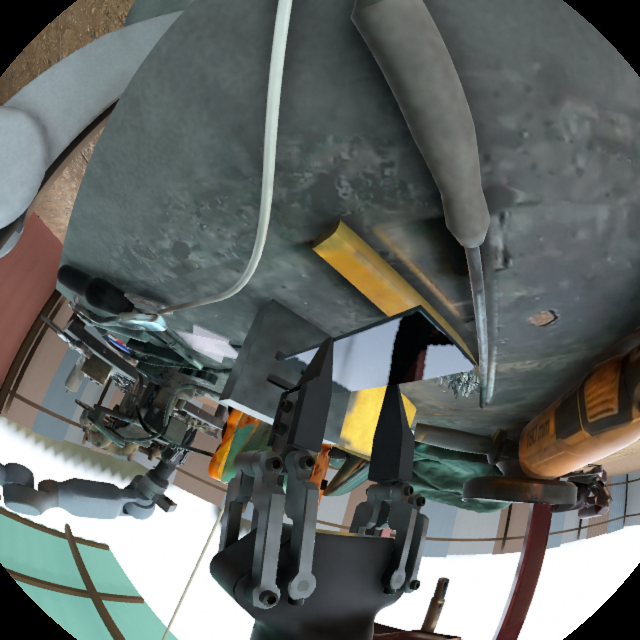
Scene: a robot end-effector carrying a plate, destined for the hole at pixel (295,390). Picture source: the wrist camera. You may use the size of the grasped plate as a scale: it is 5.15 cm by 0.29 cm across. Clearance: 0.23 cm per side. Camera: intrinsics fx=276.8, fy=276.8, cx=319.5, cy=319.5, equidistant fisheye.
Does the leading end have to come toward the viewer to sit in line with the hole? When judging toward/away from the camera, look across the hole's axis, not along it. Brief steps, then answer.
Leading end at (308, 376), hole at (295, 390)
Gap along the axis ≈ 40.0 mm
Pushed straight in, it lands at (281, 383)
Its miss has a component of 12.8 px toward the viewer
Scale that way ≈ 1.04 px/mm
Offset = 12.8 / 1.04 = 12.3 mm
=> no

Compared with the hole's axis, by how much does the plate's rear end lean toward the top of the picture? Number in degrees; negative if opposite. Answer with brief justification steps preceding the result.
Leading end at (308, 376)
50 mm back along its center line: (358, 365)
If it were straight, that would be at (357, 364)
The difference has a component of 1.2 px toward the bottom of the picture
At about 1.78 px/mm, that's 1.2 / 1.78 = 0.7 mm
Its rear end leans asin(0.7 / 50) = 1° that way, so its leading end points toward the top of the picture
=> -1

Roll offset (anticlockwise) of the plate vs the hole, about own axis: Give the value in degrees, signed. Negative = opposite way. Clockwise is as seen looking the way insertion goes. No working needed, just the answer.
-2
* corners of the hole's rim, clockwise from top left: (269, 371), (322, 398), (320, 406), (266, 380)
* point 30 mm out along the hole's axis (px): (316, 386)
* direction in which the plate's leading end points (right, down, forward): [-0.59, 0.28, 0.75]
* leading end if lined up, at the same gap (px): (324, 385)
